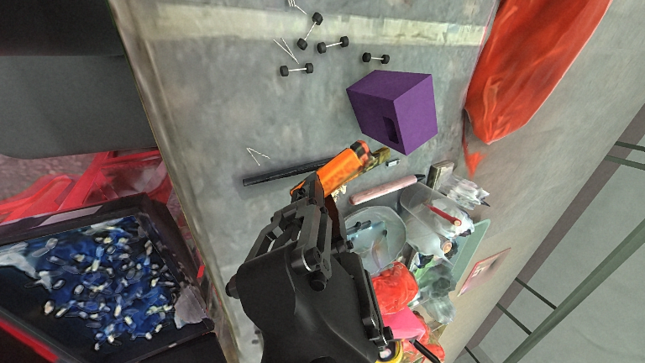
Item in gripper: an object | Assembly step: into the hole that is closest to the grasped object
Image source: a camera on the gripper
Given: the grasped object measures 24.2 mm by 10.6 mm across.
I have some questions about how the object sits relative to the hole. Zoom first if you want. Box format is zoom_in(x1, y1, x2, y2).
zoom_in(300, 60, 440, 200)
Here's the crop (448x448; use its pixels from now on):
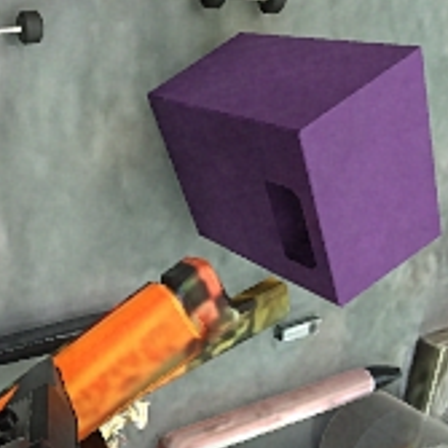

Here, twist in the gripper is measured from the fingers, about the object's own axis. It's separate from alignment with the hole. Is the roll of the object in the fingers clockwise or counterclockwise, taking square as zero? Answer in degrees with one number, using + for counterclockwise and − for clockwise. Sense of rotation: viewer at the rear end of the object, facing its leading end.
9

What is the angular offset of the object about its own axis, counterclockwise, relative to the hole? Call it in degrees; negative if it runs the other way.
18

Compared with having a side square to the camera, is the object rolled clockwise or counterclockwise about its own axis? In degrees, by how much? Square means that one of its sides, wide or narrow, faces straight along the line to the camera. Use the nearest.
20° clockwise

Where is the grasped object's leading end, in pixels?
(218, 286)

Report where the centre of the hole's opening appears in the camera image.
(291, 226)

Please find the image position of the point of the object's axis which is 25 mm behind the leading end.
(149, 337)

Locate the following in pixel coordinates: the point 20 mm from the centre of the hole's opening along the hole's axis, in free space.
(237, 264)

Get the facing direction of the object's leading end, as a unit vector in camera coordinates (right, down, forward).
[0.80, -0.60, 0.04]

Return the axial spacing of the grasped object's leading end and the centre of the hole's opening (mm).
29

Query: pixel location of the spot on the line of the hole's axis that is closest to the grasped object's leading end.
(214, 281)

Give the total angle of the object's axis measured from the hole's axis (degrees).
3
